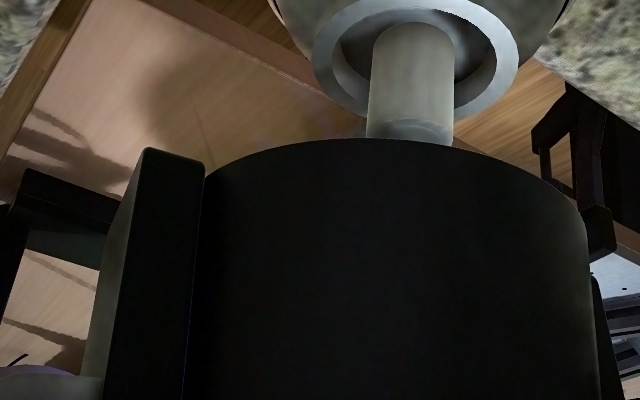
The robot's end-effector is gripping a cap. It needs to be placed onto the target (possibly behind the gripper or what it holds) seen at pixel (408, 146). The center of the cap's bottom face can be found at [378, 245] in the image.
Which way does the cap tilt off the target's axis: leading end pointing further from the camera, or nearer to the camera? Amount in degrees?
nearer, 1°
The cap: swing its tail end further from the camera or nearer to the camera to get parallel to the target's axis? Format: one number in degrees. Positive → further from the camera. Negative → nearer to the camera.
-1
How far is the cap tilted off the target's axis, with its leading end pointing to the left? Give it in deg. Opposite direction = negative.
1
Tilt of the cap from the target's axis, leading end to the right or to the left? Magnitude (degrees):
left, 1°
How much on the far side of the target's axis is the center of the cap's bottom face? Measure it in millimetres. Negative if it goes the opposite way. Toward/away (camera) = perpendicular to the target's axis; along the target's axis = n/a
3
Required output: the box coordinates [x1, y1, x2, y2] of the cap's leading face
[183, 135, 584, 314]
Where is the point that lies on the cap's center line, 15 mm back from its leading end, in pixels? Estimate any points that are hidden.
[372, 356]
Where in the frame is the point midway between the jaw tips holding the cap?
[358, 238]
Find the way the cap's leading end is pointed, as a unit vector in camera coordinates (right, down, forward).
[0.09, -0.87, 0.48]
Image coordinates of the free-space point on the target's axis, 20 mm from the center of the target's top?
[401, 280]
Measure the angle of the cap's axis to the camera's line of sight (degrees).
65°
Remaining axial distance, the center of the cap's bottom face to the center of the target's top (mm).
14 mm
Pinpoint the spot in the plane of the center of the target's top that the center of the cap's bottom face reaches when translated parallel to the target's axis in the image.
[385, 155]
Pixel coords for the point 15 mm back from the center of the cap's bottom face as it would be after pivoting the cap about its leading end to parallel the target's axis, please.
[371, 355]
